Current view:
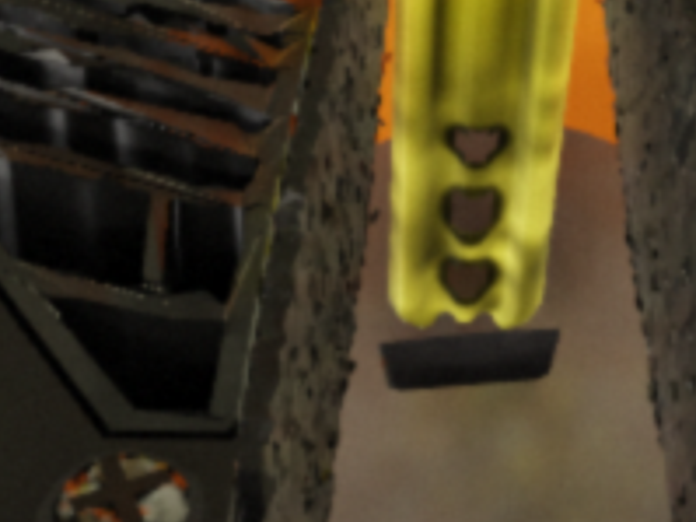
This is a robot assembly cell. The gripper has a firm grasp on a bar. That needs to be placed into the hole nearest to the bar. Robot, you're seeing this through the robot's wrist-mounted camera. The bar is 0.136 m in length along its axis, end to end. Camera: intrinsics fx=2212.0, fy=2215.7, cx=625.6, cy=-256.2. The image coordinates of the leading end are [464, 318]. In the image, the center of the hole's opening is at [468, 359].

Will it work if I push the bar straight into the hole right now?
No. Tilt the bar's tail end 10 degrees left and 4 degrees away from the camera, pivoting on its leading end. Shift the bar 2 mm towards the camera. Then push it straight in.

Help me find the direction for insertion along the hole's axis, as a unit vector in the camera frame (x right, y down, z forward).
[0.10, 0.68, 0.73]

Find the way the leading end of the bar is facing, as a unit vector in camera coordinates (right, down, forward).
[-0.09, 0.67, 0.73]

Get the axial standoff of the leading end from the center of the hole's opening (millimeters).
4

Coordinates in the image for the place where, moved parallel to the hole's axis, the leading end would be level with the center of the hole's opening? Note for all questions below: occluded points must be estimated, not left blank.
[470, 337]
